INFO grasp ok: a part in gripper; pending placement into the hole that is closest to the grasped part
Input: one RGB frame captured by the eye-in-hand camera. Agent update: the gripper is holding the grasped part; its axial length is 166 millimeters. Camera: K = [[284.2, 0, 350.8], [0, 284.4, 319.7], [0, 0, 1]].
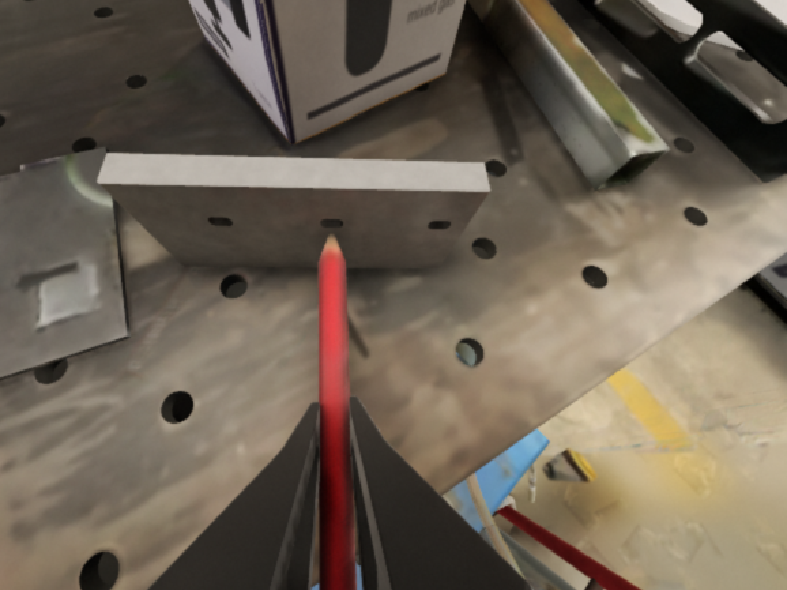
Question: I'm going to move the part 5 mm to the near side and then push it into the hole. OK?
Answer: No. Tilt the part's tail end 2° to the near side, pivoting on its leading end. Then make that move, and guide it straight in.
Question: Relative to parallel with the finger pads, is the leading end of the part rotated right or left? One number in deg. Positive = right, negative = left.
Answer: 0
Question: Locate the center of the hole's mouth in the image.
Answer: (331, 223)
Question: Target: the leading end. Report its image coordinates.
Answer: (331, 234)
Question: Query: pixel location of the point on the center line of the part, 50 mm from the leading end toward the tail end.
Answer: (333, 335)
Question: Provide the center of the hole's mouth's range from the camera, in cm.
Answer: 14.2 cm
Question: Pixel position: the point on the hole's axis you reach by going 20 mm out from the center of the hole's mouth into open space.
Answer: (331, 260)
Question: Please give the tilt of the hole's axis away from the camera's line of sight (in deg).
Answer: 52°
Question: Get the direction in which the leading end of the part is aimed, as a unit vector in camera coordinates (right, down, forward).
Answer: [-0.04, -0.96, 0.29]
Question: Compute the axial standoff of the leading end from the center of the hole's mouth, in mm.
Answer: 3 mm
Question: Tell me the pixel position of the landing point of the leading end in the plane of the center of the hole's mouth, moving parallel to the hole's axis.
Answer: (331, 229)
